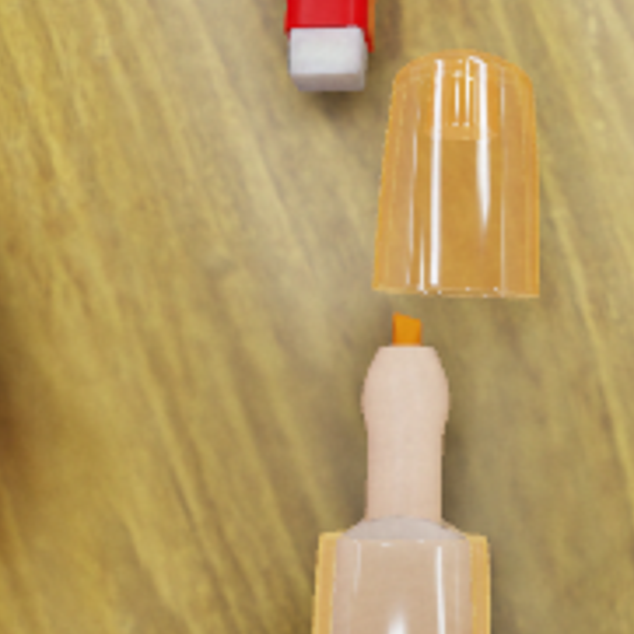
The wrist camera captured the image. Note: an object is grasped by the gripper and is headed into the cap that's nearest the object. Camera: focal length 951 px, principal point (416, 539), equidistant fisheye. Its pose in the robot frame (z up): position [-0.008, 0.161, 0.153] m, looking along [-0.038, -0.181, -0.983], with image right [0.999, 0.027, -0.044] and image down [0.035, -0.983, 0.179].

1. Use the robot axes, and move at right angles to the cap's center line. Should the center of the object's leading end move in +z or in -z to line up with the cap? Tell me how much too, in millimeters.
Hard to tell from this view: somewhere between 24.0 mm -z and 5.0 mm +z. I'd look again from closer, or from another side.
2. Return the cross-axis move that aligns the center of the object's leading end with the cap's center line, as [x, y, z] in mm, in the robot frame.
[7.0, -0.1, -1.0]
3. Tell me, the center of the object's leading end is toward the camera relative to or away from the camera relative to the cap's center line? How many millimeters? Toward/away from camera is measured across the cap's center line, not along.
Unclear from this view: somewhere between 6.0 mm toward and 22.0 mm away. I'd look again from closer, or from another side.
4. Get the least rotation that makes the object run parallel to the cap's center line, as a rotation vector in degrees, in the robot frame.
[5, 0, -1]
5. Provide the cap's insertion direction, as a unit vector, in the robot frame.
[0.01, 1.00, 0.00]
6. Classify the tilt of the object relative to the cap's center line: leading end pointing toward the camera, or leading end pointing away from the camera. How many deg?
Away, 5°
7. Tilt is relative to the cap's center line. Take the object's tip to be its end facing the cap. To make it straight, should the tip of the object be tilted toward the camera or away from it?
The tip should be tilted 5° toward the camera.
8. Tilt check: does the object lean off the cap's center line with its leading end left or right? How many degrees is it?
Left, 1°
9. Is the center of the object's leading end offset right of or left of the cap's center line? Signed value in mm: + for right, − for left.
-7.1
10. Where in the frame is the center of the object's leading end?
(407, 313)
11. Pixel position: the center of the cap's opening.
(455, 292)
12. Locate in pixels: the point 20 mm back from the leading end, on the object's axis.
(405, 445)
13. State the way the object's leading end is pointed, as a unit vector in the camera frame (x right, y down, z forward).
[0.02, -1.00, -0.09]
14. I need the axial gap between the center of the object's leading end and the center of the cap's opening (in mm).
3.4 mm
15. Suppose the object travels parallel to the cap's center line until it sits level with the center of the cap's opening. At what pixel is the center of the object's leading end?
(408, 290)
